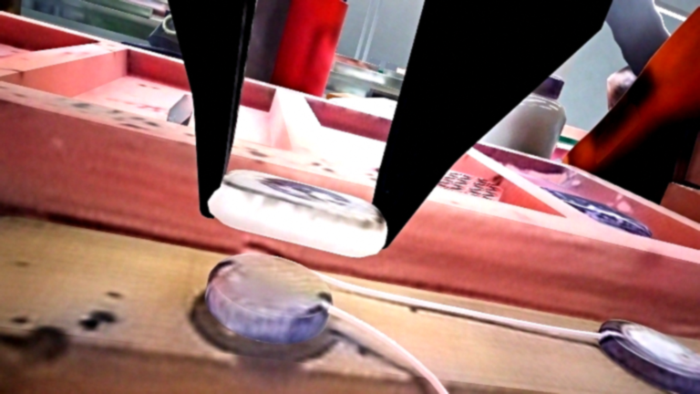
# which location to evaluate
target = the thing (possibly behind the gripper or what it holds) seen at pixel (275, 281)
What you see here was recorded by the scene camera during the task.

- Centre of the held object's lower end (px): (295, 228)
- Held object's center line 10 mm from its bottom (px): (304, 193)
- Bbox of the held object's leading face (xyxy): [201, 198, 378, 266]
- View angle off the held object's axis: 77°
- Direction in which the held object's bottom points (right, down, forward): [-0.26, 0.96, 0.14]
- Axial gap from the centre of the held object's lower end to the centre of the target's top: 16.8 mm
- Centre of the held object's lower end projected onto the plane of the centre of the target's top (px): (281, 282)

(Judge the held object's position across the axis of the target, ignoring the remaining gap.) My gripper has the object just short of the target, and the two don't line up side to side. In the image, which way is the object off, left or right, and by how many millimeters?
Right, 1.8 mm

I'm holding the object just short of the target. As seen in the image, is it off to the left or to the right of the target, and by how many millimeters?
To the right, 1.8 mm

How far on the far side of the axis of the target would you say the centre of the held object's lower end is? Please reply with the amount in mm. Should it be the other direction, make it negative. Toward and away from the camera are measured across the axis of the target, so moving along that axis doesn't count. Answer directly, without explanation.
0.0

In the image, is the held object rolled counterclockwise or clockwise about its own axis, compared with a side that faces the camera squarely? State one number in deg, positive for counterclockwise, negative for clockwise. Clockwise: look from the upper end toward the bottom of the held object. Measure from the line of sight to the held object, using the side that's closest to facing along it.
0

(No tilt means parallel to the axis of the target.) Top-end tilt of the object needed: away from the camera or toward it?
The top end needs tilting 8° toward the camera.

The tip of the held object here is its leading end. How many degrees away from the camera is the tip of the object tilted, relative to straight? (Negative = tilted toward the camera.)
-8°

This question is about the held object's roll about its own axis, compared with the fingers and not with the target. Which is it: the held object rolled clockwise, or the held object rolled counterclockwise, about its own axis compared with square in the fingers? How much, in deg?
Clockwise, 8°
